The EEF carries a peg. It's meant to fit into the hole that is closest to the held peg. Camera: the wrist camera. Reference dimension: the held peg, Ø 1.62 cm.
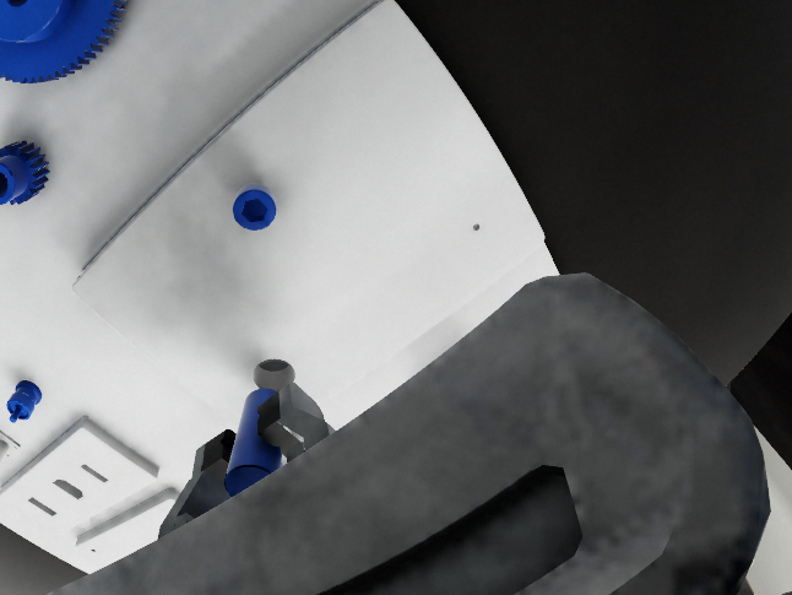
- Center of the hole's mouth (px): (273, 376)
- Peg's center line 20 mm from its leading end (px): (260, 434)
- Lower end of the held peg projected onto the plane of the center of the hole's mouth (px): (265, 388)

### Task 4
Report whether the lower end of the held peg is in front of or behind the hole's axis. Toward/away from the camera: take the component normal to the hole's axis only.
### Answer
Behind

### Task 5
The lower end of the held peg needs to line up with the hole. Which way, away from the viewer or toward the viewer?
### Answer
Toward

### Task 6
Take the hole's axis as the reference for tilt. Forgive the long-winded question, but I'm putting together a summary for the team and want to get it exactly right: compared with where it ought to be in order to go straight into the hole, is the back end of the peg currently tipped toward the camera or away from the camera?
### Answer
Toward

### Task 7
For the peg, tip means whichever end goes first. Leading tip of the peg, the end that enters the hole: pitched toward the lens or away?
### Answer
Away
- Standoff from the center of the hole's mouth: 10.8 mm
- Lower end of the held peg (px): (265, 406)

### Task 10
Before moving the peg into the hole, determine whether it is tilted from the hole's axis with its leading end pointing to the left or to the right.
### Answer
Right

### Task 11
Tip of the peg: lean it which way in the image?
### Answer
Left
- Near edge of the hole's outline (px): (273, 359)
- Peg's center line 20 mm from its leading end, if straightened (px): (265, 443)
